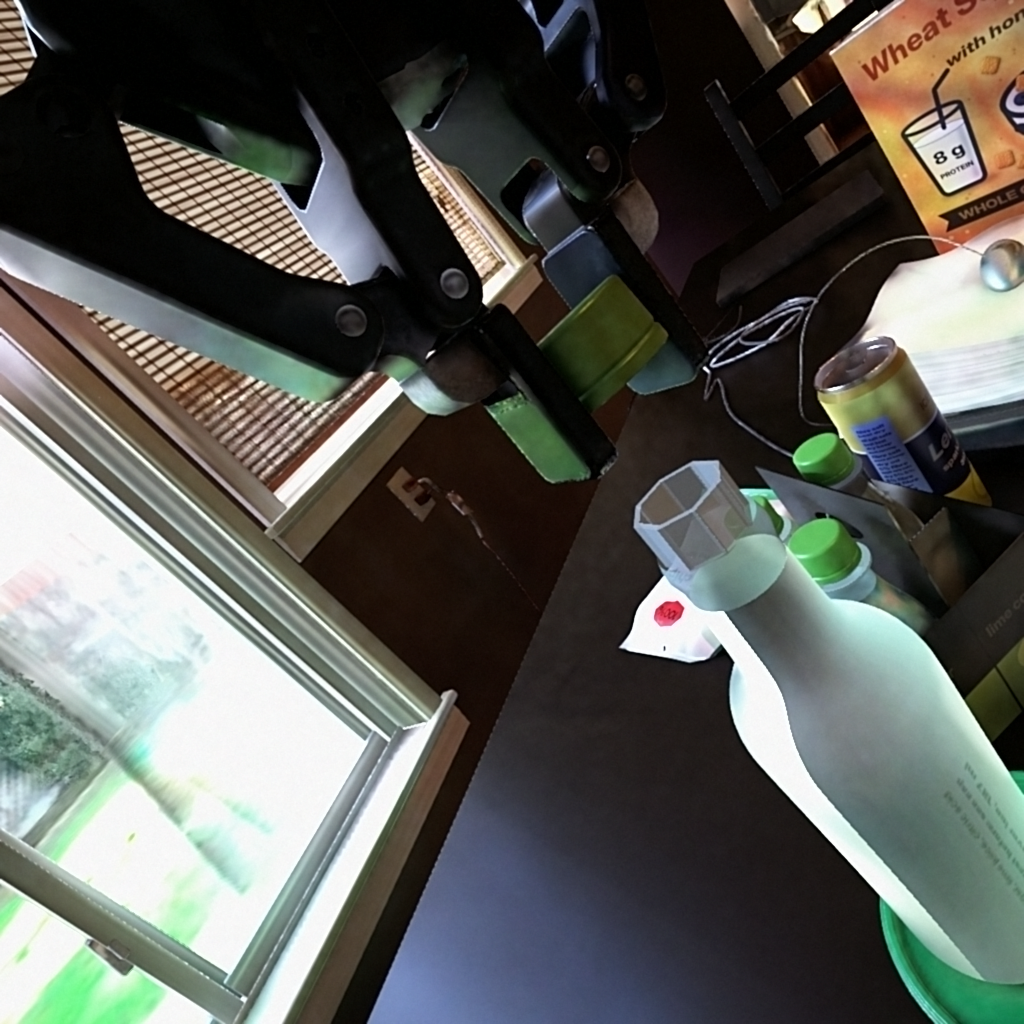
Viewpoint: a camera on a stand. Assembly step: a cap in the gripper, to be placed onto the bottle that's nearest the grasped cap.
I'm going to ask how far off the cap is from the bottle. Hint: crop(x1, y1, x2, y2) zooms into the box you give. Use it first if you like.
crop(450, 240, 790, 580)
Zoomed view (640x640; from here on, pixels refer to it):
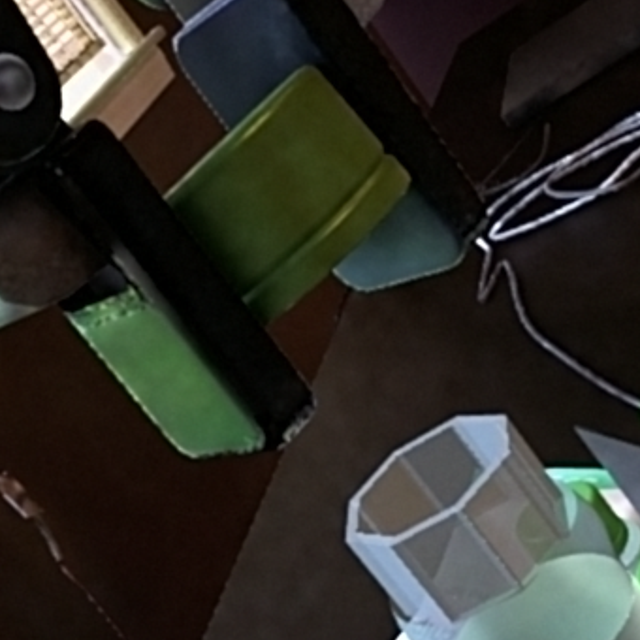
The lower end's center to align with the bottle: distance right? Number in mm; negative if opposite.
-4.1
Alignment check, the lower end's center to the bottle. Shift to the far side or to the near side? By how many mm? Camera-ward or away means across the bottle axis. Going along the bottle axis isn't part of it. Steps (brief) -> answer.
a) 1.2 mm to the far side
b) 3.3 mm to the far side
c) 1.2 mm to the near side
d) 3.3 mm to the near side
Lower end at (310, 266), bottle at (424, 478)
Gap along the axis ≈ 26.8 mm
Pushed straight on, it lands at (447, 446)
Its miss has a component of 12.3 px to the far side
Scale that way ≈ 3.73 px/mm
Offset = 12.3 / 3.73 = 3.3 mm
Final answer: d
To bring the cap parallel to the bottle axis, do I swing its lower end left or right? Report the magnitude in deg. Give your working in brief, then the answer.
Lower end at (310, 266)
10 mm back along its center line: (248, 196)
If it were straight, that would be at (254, 193)
The difference has a component of 6.8 px left
At about 9.68 px/mm, that's 6.8 / 9.68 = 0.7 mm
Its tail end leans asin(0.7 / 10) = 4° that way, so its lower end points right
Final answer: left, 4°
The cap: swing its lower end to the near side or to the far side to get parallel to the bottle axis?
far side
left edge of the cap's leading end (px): (215, 352)
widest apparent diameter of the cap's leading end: 263 px
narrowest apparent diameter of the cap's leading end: 33 px
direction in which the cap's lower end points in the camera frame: [0.68, 0.71, 0.17]
